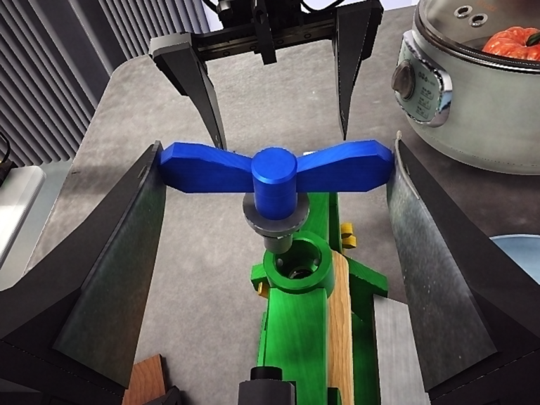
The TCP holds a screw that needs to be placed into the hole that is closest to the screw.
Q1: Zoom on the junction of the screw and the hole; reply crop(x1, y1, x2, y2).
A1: crop(210, 150, 360, 300)
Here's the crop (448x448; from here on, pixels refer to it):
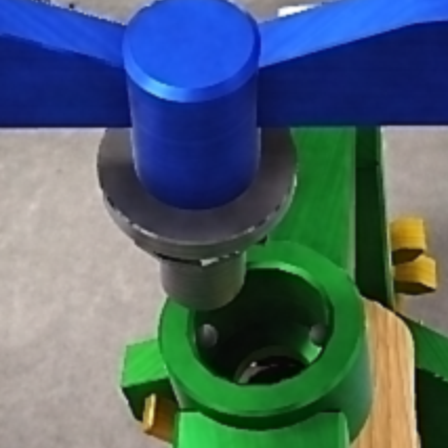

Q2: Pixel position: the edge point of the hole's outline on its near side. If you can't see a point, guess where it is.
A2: (275, 380)

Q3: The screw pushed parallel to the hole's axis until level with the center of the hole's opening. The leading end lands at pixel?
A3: (211, 309)

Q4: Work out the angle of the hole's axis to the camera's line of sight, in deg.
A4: 34°

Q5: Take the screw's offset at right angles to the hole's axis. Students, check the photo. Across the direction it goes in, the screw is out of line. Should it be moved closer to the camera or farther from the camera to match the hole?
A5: Closer

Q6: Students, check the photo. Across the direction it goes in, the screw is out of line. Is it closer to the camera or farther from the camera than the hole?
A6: Farther

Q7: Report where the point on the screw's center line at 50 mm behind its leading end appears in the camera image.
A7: (192, 53)

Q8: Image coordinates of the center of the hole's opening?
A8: (259, 321)

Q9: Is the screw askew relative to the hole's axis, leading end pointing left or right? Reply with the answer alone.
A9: left

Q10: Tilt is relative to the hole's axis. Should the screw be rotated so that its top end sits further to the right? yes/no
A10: no

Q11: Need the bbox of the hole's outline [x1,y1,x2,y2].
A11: [190, 265, 328, 382]

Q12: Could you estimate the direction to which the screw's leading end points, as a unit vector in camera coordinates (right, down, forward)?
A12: [0.04, 0.56, 0.83]

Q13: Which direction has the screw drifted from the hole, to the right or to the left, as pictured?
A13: It has drifted to the left.

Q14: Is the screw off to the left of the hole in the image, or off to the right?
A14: It's off to the left.

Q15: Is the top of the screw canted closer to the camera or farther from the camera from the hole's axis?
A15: closer

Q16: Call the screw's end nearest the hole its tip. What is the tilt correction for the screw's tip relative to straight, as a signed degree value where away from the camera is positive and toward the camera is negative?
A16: -9°

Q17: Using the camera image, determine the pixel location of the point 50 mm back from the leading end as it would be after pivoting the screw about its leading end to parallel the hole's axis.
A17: (127, 16)

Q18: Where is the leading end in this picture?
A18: (202, 277)
